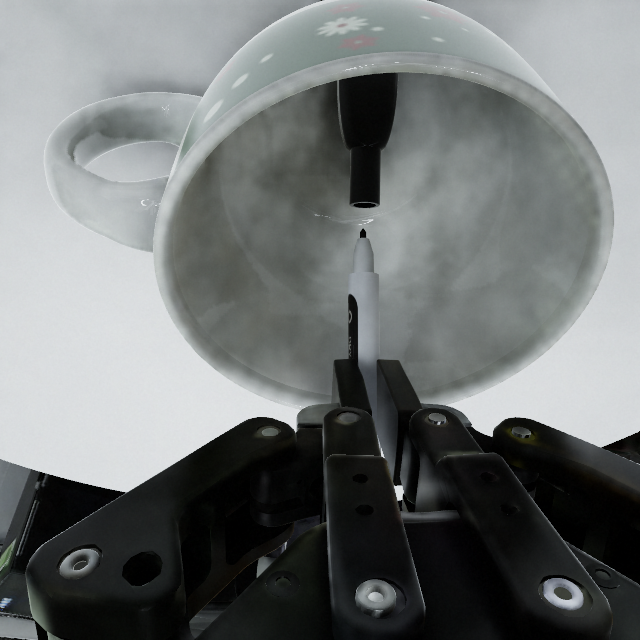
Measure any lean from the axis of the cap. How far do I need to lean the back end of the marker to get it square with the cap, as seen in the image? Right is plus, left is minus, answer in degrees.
-2°

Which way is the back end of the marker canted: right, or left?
It's canted right.

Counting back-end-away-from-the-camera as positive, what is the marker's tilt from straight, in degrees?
-7 degrees

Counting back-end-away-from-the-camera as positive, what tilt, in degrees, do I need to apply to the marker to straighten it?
7 degrees
